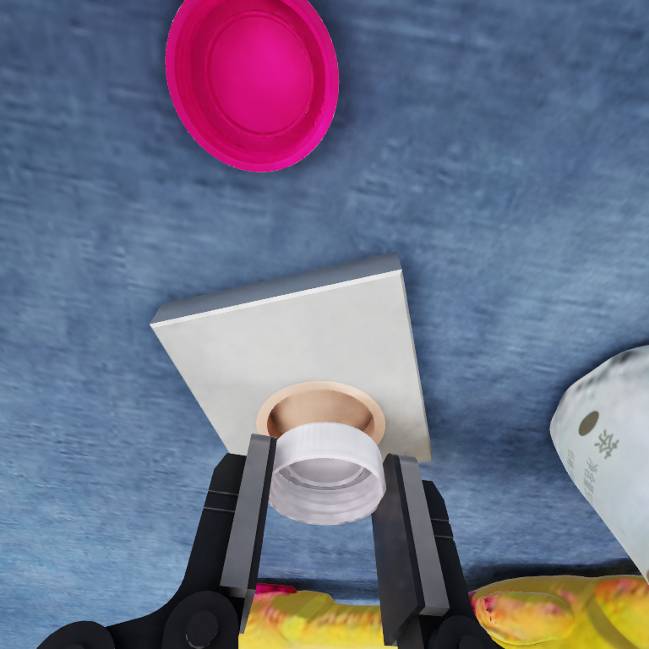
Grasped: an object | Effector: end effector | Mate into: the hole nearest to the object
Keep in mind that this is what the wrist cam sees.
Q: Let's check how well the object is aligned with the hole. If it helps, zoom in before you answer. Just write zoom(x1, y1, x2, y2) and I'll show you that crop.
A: zoom(210, 290, 430, 510)
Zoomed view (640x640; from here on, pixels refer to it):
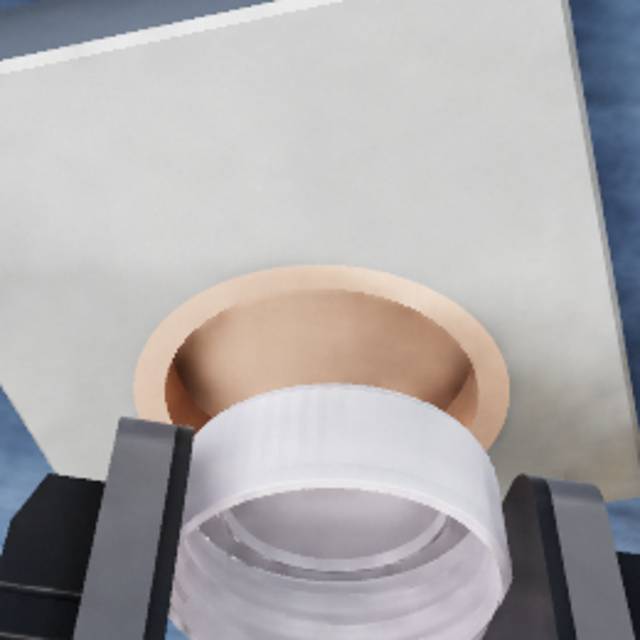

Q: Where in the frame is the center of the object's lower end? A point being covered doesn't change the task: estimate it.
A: (335, 485)

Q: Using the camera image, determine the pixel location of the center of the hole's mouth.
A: (321, 401)

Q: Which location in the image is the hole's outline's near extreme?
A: (322, 288)

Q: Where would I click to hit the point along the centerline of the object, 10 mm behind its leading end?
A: (333, 576)

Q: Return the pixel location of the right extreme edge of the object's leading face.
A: (496, 488)

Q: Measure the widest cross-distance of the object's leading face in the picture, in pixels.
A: 322

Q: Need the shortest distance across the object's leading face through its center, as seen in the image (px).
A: 199

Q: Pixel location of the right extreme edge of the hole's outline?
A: (478, 403)

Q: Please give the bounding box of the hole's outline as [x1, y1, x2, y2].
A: [165, 288, 478, 497]

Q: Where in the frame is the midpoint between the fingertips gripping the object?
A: (338, 565)

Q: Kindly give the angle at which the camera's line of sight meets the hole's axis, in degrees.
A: 50

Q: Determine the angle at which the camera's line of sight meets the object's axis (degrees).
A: 54

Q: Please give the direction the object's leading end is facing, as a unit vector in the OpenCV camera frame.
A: [0.01, -0.59, 0.81]

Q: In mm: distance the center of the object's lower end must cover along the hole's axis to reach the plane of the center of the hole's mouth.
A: 18.1 mm

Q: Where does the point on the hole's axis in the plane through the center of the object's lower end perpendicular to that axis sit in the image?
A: (318, 538)

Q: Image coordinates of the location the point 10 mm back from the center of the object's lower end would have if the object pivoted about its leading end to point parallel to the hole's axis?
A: (334, 576)

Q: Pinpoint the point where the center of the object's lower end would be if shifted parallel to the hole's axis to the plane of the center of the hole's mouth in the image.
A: (336, 347)

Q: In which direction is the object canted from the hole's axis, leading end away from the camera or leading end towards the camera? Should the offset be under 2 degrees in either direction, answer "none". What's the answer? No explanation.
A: none

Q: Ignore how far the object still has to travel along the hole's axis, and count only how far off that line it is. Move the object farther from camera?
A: Yes
